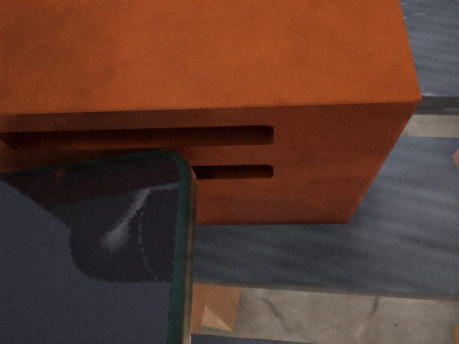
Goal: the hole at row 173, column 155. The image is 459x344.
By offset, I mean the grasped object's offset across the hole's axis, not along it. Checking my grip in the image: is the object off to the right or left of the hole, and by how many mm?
Left, 24.9 mm

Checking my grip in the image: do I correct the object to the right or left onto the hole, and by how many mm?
Right, 24.9 mm

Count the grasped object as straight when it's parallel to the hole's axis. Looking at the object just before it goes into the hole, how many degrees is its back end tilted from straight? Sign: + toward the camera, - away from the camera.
+6°

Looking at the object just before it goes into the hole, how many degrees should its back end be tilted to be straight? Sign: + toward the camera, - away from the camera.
-6°

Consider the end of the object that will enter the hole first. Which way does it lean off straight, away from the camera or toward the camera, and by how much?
Away from the camera, 6°

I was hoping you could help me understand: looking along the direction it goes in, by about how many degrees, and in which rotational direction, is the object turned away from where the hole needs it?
9° counterclockwise

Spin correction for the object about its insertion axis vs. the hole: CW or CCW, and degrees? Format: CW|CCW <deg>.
CW 9

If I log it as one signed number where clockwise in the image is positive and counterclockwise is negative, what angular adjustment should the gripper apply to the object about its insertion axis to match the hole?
9°
